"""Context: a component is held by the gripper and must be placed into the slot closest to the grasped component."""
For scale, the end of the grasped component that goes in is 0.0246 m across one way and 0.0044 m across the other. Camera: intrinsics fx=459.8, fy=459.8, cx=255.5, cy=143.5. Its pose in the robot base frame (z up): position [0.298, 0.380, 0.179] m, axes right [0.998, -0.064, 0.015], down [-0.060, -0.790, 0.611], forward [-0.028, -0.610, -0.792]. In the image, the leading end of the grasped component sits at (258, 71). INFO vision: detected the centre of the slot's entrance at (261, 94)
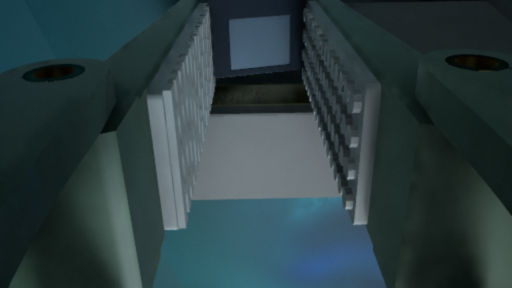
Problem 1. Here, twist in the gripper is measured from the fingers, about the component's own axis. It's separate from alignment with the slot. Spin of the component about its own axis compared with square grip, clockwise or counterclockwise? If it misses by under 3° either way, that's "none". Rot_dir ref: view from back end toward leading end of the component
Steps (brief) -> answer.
Across its leading end, its midline runs from (213, 75) to (301, 66)
Square in the fingers, that would run from (212, 72) to (304, 70)
So it's rolled about 15° counterclockwise
=> Counterclockwise
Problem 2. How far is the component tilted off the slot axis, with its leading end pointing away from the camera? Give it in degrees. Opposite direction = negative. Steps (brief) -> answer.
Leading end at (258, 71)
10 mm back along its center line: (257, 33)
If it were straight, that would be at (258, 36)
The difference has a component of 3.3 px away from the camera
At about 1.65 px/mm, that's 3.3 / 1.65 = 2.0 mm
Its back end leans asin(2.0 / 10) = 12° that way, so its leading end points toward the camera
=> -12
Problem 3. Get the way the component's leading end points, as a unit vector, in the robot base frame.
[-0.05, -0.98, 0.20]
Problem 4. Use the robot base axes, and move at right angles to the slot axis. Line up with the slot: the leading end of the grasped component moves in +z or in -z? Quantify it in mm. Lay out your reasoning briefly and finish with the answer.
Move right ≈ 0.7 mm, along [1.00, -0.06, 0.02]
Move away from the camera ≈ 0.4 mm, along [0.02, 0.00, -1.00]
z: 0.7 × 0.02 + 0.4 × -1.0 = -0.4 mm
=> -z, 0.4 mm
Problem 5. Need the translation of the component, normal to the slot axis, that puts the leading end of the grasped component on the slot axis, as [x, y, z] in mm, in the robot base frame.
[0.7, 0.0, -0.4]
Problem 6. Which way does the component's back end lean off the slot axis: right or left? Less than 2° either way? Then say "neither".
neither
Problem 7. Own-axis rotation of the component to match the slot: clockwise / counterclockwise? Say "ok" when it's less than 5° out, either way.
Clockwise
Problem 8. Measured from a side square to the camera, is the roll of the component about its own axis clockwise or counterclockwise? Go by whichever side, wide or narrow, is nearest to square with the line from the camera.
Counterclockwise
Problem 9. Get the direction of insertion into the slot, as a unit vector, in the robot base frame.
[-0.06, -1.00, 0.00]
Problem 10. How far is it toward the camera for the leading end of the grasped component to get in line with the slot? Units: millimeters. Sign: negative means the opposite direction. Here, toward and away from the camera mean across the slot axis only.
-0.4
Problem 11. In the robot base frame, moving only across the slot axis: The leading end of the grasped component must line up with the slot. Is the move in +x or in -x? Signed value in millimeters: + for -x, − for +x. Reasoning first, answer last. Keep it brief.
Move right ≈ 0.7 mm, along [1.00, -0.06, 0.02]
Move away from the camera ≈ 0.4 mm, along [0.02, 0.00, -1.00]
x: 0.7 × 1.0 + 0.4 × 0.02 = 0.7 mm
=> -0.7
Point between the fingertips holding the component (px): (258, 45)
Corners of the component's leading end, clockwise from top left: (212, 73), (298, 64), (304, 68), (215, 78)
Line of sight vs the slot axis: 59°
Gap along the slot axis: 7.4 mm
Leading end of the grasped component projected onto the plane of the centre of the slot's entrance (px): (258, 94)
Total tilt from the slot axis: 11°
